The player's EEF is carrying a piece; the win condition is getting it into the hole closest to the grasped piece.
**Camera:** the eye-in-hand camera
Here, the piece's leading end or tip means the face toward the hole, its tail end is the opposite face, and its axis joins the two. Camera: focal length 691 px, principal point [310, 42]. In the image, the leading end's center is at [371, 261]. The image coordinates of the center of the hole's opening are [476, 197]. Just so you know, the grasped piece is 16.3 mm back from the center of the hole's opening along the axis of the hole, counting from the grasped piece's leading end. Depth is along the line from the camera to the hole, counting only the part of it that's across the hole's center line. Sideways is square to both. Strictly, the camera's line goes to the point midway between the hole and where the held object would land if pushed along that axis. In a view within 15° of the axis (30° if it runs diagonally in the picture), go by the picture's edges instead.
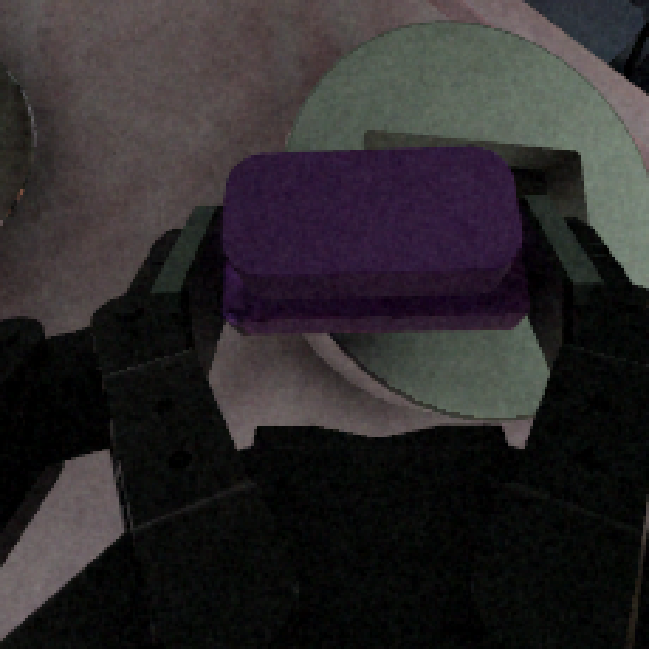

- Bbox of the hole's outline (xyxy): [360, 129, 593, 268]
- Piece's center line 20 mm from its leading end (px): [369, 236]
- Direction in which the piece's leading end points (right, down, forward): [0.09, 0.53, 0.84]
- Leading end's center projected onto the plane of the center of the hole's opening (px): [356, 269]
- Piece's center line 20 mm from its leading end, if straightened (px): [393, 249]
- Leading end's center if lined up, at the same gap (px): [500, 183]
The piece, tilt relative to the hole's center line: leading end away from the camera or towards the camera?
Away
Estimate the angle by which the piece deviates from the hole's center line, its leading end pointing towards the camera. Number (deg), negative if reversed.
-8
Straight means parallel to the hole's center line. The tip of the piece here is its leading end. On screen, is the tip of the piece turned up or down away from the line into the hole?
down
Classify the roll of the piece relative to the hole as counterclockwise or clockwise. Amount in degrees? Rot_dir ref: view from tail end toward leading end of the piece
3° counterclockwise
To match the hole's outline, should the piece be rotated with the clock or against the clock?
with
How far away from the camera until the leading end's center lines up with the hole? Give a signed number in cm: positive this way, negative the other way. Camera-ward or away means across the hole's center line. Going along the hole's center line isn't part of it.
+3.95
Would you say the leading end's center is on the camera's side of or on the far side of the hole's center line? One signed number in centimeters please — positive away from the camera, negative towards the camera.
-3.95
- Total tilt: 16°
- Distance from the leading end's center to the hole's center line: 3.95 cm
